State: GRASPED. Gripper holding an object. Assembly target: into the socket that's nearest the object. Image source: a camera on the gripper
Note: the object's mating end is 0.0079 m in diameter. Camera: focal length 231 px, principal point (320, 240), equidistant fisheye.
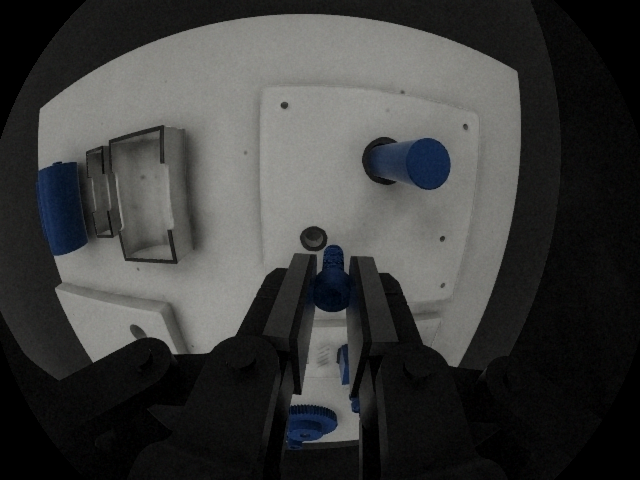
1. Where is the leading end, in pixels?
(333, 253)
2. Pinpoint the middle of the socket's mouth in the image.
(313, 239)
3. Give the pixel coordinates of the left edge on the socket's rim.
(304, 240)
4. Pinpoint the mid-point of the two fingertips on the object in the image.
(332, 292)
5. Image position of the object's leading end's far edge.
(334, 261)
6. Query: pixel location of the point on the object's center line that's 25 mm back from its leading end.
(332, 292)
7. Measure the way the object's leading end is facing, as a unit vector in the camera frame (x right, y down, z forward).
[0.07, -0.44, 0.90]
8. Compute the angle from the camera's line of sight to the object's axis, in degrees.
29 degrees
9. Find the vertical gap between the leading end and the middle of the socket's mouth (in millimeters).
16.9 mm
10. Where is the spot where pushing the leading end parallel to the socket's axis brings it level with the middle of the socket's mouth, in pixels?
(330, 239)
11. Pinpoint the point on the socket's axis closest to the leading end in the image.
(314, 252)
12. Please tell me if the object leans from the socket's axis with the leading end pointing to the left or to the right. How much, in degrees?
right, 7 degrees
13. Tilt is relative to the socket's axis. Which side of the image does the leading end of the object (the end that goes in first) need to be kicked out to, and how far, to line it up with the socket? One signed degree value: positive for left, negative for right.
7°
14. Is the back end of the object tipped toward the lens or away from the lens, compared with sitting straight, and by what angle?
Away from the lens, 6°
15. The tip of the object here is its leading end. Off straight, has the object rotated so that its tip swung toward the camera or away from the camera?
Toward the camera
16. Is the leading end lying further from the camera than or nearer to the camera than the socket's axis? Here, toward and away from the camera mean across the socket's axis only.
further
